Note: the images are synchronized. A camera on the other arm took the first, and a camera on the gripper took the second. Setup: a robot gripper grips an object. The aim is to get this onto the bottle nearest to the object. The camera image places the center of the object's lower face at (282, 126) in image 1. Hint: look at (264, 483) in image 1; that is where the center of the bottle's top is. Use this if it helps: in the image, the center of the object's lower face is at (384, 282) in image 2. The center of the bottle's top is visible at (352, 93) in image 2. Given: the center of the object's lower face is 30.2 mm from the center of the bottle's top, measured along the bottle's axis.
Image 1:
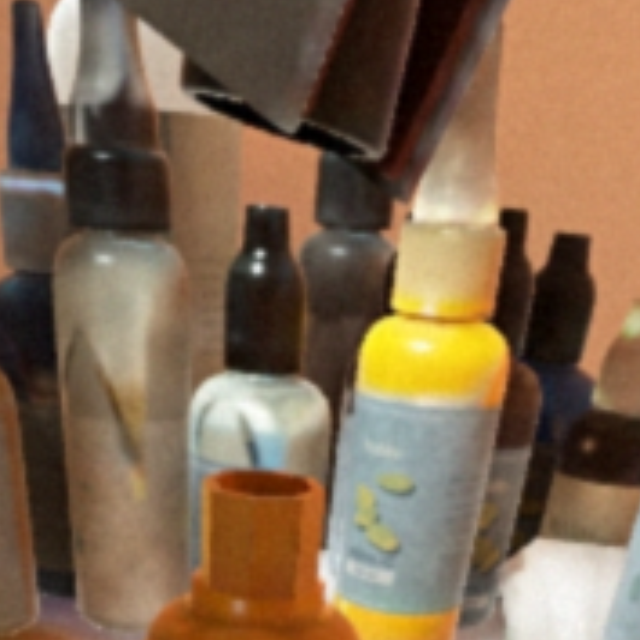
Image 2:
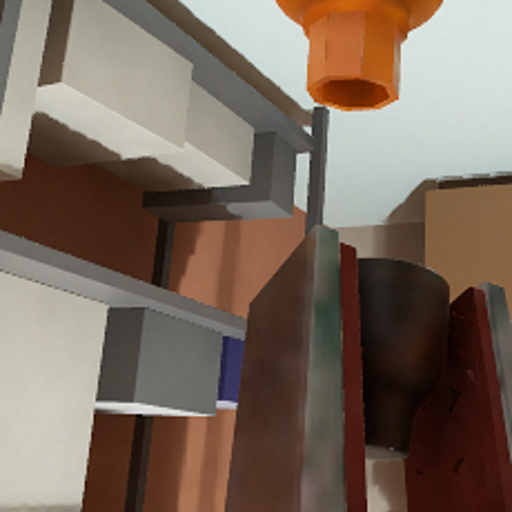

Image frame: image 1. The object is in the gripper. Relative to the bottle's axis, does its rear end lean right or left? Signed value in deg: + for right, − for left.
10
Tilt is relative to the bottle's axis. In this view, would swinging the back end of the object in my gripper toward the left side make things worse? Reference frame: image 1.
No
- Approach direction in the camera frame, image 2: [0.05, -0.94, 0.33]
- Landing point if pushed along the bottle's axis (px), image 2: (391, 95)
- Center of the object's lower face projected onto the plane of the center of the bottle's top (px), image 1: (262, 497)
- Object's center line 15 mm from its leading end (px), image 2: (375, 381)
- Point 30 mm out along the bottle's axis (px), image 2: (343, 278)
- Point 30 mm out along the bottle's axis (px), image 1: (282, 132)
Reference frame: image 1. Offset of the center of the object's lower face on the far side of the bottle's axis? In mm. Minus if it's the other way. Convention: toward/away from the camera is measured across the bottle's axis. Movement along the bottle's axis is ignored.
-6
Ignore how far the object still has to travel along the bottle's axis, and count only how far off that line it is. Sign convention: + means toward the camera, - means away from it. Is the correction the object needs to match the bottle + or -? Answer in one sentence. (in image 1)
The correction is -.
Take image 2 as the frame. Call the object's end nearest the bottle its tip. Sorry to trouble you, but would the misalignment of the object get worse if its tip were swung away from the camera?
Yes
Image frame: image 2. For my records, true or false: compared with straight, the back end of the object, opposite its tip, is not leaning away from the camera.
True
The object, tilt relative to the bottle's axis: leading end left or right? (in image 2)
Right
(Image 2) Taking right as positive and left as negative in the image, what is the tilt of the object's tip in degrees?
3°
